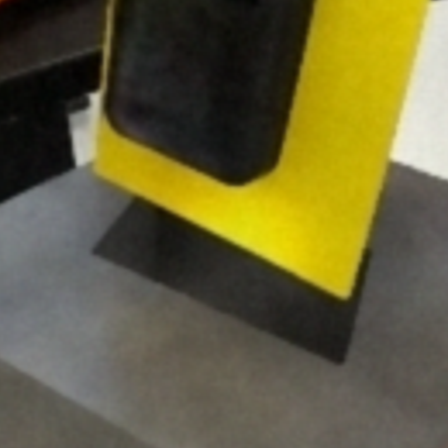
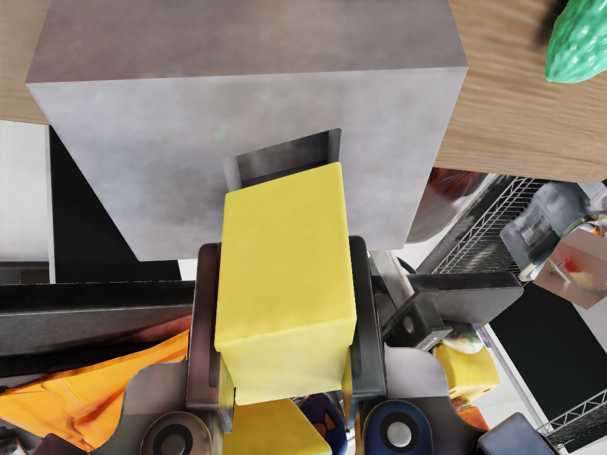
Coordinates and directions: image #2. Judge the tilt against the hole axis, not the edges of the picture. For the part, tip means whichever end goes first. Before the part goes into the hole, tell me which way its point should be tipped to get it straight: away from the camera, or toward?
Toward
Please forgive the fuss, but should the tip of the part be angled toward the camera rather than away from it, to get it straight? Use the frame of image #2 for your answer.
Yes
